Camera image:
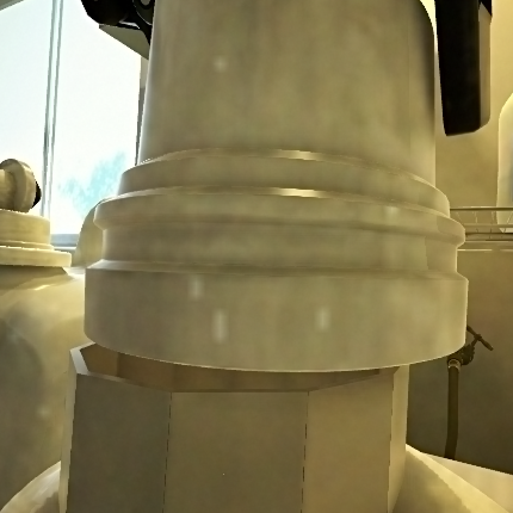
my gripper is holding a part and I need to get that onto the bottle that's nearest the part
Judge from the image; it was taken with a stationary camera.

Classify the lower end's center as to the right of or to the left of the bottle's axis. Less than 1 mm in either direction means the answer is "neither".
Right

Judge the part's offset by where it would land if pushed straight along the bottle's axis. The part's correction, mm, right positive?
-6.1 mm

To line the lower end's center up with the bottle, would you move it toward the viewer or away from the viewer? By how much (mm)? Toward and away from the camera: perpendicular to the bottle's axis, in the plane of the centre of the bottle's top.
0.7 mm toward

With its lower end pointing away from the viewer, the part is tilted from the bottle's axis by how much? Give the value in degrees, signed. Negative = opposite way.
1
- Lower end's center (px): (286,328)
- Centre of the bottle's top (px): (257,342)
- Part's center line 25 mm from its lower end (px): (292,216)
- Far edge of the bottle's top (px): (262,322)
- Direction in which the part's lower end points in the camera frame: [-0.05, 1.00, -0.03]
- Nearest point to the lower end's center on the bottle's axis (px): (257,328)
